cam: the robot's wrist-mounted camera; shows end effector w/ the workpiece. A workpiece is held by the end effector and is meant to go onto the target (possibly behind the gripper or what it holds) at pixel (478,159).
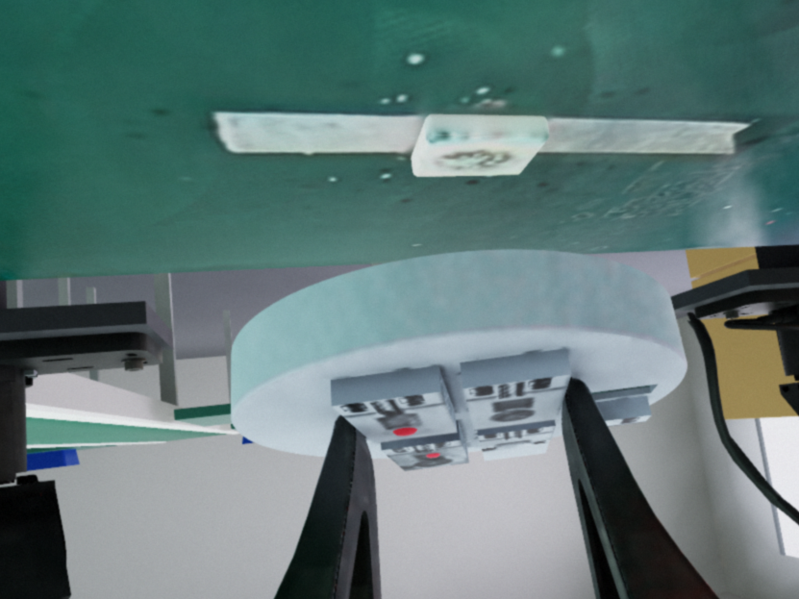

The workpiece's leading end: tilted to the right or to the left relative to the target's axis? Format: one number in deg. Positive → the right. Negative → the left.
0
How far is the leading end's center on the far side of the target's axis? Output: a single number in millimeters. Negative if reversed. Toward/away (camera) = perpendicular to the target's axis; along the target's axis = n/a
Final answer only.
8
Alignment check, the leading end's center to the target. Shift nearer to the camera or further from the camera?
nearer
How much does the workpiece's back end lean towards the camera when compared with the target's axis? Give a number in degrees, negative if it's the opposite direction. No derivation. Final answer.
14
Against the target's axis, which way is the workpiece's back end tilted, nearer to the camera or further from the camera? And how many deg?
14° nearer
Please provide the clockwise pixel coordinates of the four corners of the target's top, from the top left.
(428, 137), (554, 138), (520, 177), (410, 178)
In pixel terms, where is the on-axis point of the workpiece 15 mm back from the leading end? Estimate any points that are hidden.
(466, 414)
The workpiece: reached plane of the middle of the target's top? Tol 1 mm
no
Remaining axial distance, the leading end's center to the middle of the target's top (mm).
48 mm
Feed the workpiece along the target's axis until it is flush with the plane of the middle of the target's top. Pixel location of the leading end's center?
(437, 178)
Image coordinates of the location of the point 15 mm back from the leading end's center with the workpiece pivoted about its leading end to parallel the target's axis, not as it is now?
(467, 416)
